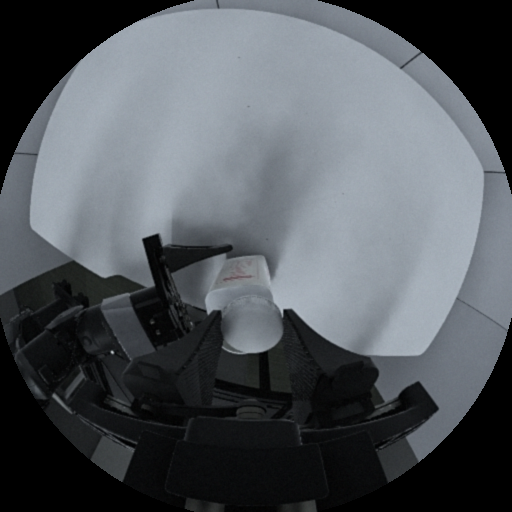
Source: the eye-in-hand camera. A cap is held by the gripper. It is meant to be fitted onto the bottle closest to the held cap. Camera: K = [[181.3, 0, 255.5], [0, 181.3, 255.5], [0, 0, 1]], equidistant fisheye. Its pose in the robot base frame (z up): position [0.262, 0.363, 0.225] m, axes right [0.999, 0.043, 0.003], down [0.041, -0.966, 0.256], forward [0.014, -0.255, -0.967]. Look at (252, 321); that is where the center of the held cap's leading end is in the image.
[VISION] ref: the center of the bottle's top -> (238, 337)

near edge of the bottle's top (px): (239, 317)
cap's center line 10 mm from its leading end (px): (252, 330)
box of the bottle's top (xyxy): [214, 318, 263, 354]
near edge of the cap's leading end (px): (255, 295)
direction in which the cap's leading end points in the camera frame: [-0.01, -0.23, 0.97]
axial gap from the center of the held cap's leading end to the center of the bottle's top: 2.6 mm
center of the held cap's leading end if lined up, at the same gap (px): (238, 339)
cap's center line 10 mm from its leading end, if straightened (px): (252, 330)
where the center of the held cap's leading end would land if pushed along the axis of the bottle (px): (252, 319)
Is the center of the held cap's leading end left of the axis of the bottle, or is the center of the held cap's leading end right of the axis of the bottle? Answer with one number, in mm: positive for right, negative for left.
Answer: 8.6
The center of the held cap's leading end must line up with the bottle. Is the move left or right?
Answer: left
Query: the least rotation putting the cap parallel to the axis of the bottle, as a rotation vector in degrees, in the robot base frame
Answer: [1, 0, 0]
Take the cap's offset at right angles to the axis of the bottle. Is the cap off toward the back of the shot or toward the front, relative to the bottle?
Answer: Toward the front
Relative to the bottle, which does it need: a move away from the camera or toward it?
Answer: away
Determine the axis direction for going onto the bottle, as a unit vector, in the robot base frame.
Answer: [0.00, 0.00, -1.00]
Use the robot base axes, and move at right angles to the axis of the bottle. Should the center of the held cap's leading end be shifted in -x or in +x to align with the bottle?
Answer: -x
